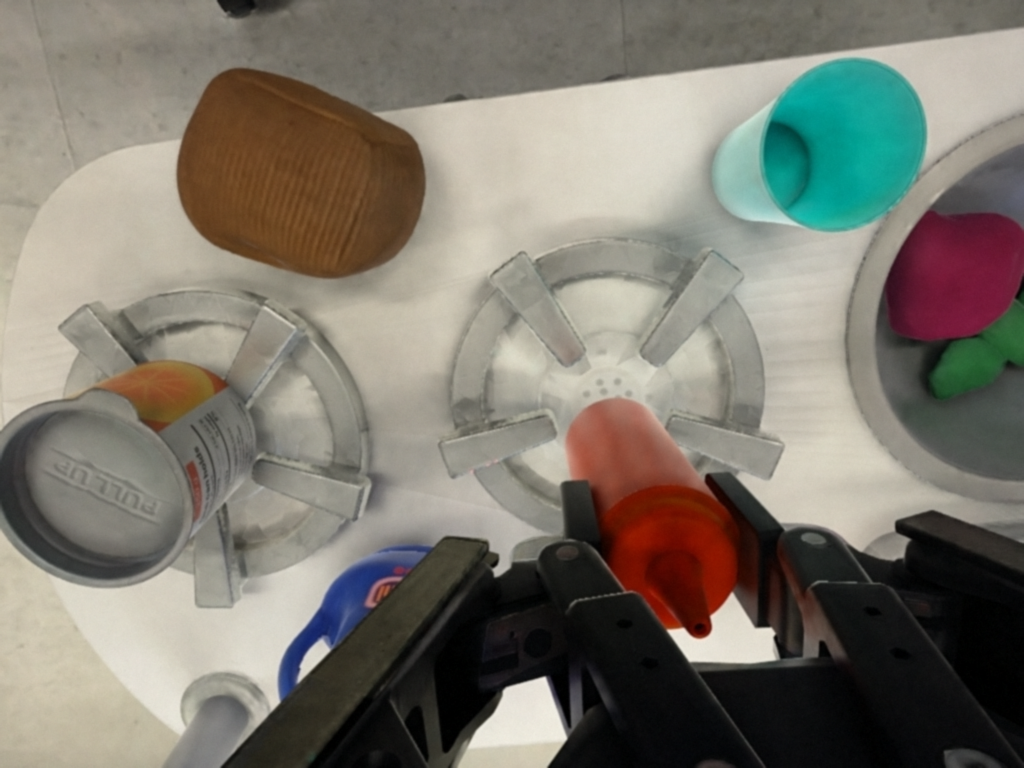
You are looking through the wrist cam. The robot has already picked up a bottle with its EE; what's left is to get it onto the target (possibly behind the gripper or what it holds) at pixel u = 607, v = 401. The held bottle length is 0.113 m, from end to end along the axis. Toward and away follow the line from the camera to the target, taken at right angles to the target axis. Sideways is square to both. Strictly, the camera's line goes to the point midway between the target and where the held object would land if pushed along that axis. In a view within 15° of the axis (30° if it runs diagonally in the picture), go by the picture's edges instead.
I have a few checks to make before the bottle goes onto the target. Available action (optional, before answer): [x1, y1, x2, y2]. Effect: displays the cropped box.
[460, 310, 810, 660]
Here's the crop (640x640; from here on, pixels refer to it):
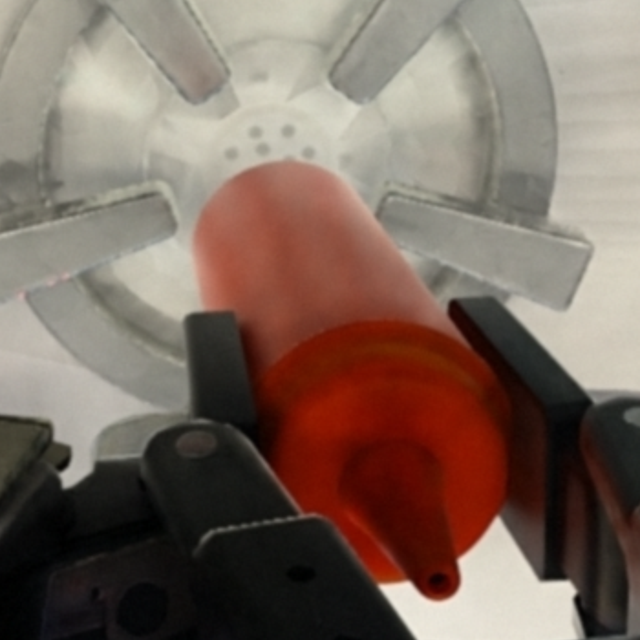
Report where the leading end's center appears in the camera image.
[282, 246]
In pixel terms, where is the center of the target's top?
[270, 167]
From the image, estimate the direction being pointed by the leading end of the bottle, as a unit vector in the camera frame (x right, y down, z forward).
[0.02, -0.21, 0.98]
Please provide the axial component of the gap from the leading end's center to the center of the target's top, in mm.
35.8 mm
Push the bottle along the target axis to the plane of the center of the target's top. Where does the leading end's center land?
[260, 195]
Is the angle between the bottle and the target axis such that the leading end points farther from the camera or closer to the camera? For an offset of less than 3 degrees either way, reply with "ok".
ok
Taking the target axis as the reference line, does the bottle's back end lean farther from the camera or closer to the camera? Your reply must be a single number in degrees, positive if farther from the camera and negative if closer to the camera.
-1
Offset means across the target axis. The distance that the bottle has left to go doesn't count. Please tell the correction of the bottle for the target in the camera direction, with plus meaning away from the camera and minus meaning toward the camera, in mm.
-5.2 mm
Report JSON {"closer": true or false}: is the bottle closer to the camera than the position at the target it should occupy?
{"closer": false}
